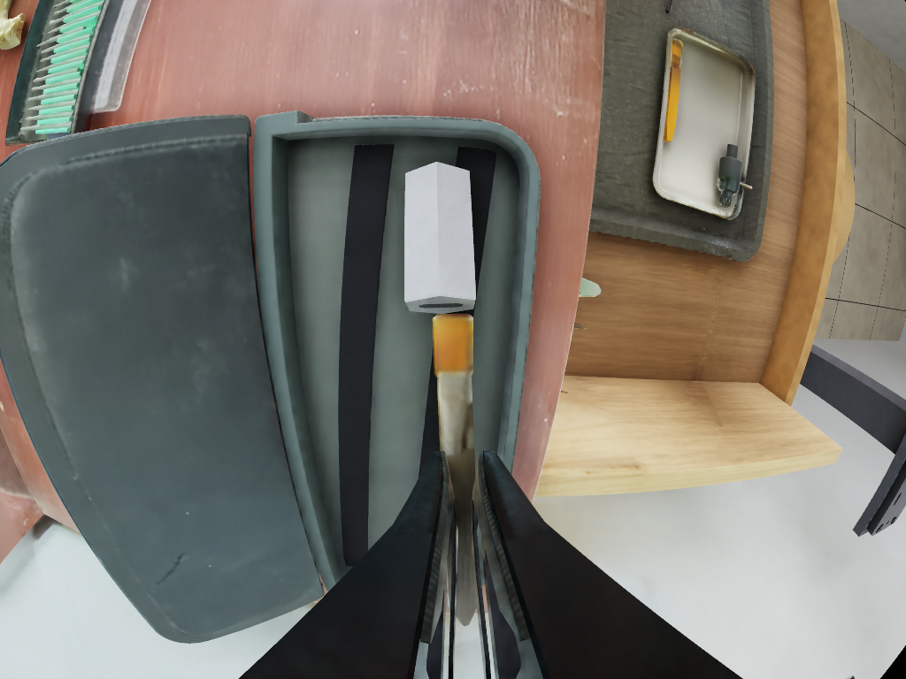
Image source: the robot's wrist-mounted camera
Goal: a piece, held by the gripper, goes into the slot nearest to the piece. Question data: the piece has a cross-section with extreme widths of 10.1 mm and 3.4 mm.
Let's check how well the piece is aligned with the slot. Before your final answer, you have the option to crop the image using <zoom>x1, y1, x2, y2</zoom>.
<zoom>330, 220, 560, 450</zoom>
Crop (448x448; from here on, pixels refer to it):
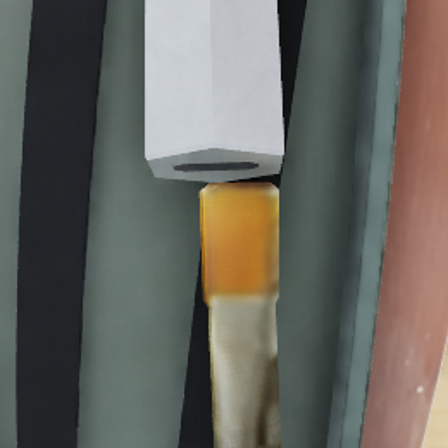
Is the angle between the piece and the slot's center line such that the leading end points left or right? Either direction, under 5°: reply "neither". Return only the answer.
neither
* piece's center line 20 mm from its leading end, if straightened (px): [244, 341]
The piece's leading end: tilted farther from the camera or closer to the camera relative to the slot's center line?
closer
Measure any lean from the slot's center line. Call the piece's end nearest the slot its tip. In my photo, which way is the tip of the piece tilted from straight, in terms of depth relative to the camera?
Toward the camera
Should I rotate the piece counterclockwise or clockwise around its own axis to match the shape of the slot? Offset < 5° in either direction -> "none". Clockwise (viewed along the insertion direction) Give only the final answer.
counterclockwise
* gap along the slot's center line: 2.2 mm
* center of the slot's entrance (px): [216, 166]
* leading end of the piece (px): [239, 183]
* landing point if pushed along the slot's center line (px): [238, 167]
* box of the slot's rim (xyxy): [172, 162, 258, 171]
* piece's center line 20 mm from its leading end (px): [245, 341]
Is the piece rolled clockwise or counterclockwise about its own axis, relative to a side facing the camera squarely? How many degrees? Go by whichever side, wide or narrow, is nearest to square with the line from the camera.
15.8° clockwise
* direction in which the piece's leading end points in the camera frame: [-0.04, -1.00, 0.05]
